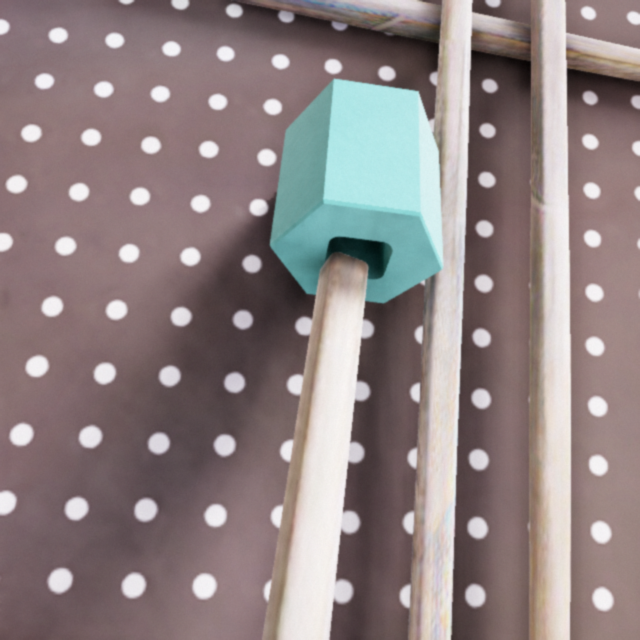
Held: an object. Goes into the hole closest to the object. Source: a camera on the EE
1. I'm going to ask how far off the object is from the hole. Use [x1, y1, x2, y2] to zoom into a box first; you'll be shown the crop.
[240, 190, 460, 410]
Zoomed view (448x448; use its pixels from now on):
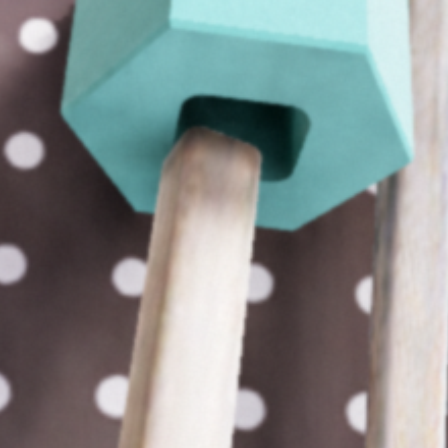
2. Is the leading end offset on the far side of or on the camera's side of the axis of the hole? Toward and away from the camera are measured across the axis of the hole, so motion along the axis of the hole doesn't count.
Far side
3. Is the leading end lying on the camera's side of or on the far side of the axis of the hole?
Far side
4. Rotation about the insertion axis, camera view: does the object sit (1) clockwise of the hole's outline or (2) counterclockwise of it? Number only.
1
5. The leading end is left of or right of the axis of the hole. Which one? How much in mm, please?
2.0 mm left
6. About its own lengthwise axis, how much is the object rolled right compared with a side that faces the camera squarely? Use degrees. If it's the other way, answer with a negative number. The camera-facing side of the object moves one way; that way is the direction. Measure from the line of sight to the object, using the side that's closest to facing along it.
+20
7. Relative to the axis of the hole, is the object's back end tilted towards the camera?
Yes
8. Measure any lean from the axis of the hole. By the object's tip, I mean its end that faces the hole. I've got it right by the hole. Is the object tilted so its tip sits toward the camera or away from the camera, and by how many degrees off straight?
Tip away from the camera, 3°
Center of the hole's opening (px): x=238, y=140
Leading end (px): x=212, y=155
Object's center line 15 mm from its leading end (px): x=190, y=319
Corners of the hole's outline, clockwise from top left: x=184, y=91, x=317, y=109, x=288, y=184, x=167, y=169
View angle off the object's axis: 51 deg
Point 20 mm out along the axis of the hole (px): x=227, y=376
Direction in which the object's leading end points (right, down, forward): [0.12, -0.83, 0.55]
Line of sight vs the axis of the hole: 54 deg
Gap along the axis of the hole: 0.3 mm
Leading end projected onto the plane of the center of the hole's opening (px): x=212, y=152
